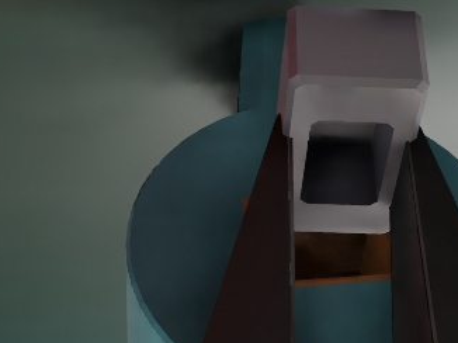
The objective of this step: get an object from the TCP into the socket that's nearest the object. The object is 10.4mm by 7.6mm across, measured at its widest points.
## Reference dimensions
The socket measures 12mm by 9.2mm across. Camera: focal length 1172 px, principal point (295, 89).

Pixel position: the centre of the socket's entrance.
(322, 237)
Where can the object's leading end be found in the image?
(330, 199)
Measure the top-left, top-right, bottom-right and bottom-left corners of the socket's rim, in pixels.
(251, 203), (375, 196), (395, 273), (264, 282)
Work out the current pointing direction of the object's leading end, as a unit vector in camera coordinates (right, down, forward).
[-0.08, 0.66, 0.75]
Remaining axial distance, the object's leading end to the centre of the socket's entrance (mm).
7.7 mm
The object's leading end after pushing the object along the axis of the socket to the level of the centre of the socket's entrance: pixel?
(321, 254)
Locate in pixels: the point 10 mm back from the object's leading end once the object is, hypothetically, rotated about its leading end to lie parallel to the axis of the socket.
(344, 119)
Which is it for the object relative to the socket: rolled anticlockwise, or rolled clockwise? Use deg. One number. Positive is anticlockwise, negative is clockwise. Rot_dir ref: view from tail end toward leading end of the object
-7
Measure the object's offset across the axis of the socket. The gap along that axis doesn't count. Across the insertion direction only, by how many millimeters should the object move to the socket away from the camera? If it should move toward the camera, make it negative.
+1.9 mm
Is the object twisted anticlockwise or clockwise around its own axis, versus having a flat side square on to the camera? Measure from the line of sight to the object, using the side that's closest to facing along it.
anticlockwise
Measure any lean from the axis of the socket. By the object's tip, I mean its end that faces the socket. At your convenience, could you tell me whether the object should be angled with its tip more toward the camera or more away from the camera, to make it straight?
Toward
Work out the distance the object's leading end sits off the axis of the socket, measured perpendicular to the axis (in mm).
1.9
